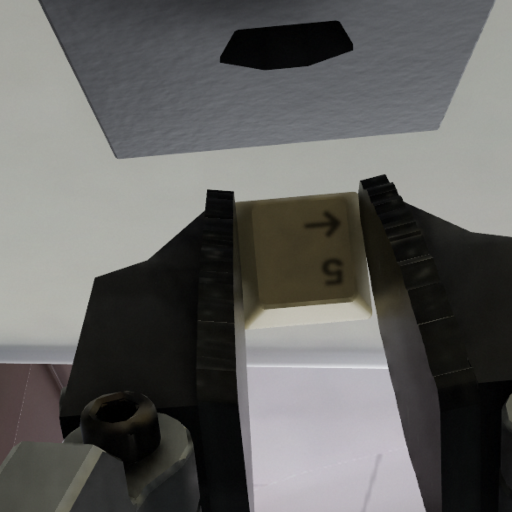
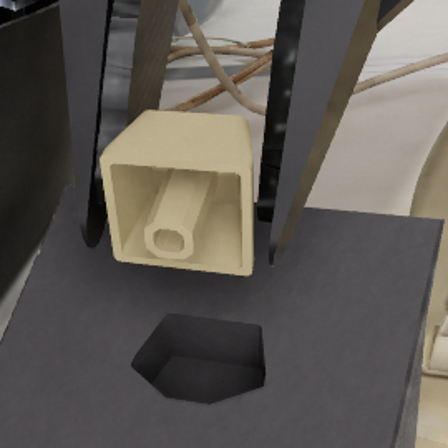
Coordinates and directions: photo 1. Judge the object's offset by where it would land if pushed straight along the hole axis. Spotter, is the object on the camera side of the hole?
Yes

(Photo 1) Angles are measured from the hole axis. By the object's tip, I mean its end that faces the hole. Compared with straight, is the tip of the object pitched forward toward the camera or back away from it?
The tip is pitched back away from the camera.

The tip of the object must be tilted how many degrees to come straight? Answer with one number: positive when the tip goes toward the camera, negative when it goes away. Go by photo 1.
+3°

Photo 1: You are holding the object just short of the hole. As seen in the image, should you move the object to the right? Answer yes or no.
Yes

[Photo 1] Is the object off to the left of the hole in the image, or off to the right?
It's off to the left.
